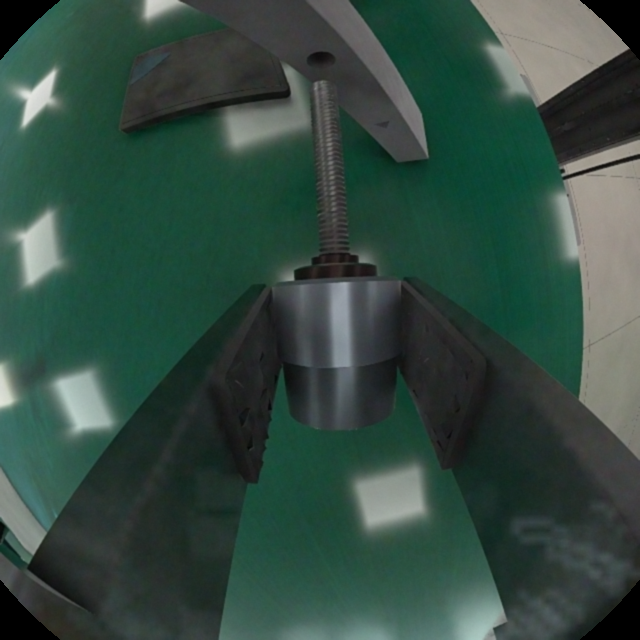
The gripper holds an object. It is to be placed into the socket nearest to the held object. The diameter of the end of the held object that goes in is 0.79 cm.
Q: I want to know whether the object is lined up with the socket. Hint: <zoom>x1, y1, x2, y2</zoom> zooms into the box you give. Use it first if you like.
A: <zoom>210, 0, 390, 180</zoom>
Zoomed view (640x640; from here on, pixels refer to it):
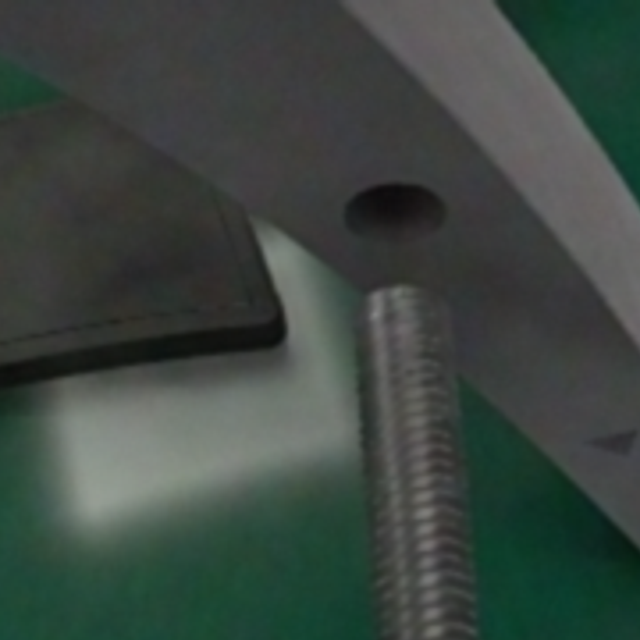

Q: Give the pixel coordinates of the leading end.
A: (401, 315)

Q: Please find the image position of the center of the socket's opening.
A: (395, 214)

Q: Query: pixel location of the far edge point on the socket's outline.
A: (397, 244)

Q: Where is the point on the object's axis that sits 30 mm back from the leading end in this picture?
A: (425, 619)

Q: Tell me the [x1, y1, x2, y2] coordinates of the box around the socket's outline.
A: [342, 182, 447, 244]

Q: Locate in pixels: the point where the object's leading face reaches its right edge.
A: (450, 312)

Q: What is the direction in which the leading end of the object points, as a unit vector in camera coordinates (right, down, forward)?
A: [-0.06, -0.99, -0.12]

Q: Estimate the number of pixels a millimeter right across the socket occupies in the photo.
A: 12.0

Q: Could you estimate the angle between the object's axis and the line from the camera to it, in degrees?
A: 50 degrees

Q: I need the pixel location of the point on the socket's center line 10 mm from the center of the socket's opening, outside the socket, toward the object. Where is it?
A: (401, 297)

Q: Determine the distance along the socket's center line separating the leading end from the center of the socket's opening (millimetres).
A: 10 mm

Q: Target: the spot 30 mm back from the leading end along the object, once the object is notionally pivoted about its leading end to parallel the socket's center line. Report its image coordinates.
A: (421, 627)

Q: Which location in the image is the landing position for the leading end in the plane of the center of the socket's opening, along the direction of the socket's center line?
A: (395, 236)

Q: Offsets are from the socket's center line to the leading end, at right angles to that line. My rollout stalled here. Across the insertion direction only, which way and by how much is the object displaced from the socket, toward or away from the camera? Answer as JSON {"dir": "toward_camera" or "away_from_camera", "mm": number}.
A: {"dir": "away_from_camera", "mm": 3}

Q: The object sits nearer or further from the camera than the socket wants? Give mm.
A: Further, 3 mm.

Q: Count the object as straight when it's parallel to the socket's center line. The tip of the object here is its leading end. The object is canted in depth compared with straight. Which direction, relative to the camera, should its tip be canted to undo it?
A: Toward the camera
